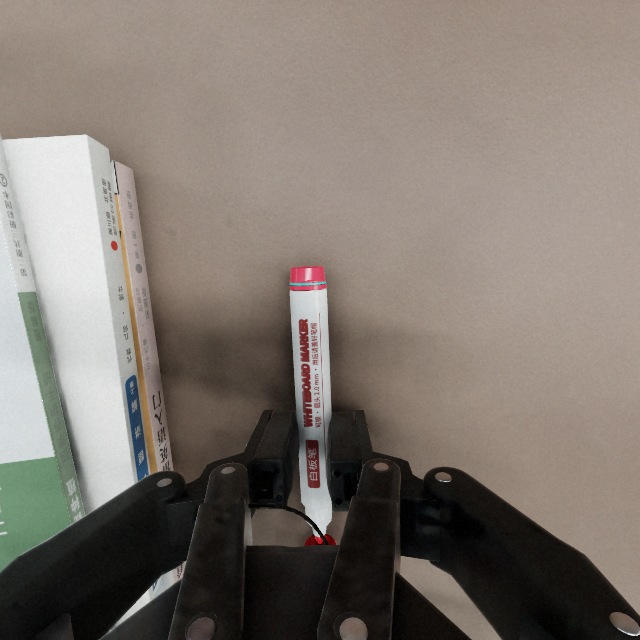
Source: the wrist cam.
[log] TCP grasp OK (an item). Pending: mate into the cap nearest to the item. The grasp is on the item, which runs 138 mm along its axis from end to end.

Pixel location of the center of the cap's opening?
(320, 544)

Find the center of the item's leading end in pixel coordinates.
(320, 542)

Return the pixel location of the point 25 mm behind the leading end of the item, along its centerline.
(317, 497)

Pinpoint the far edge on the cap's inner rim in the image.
(319, 534)

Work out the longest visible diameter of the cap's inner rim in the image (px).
27

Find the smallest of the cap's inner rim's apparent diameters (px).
20

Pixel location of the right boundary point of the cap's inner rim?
(333, 543)

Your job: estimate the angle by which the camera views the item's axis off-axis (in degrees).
49.2

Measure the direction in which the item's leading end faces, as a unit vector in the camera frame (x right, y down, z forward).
[0.04, 0.98, 0.17]

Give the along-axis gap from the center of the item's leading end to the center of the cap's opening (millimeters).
2.4

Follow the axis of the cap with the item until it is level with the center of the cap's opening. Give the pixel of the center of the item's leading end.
(320, 547)

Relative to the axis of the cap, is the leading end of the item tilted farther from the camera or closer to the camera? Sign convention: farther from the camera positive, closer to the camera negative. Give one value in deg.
0.9

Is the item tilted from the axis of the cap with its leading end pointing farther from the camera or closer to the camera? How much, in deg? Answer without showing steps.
0.9° farther

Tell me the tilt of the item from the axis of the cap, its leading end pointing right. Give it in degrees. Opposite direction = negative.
-0.1

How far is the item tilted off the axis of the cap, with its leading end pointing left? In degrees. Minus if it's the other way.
0.1
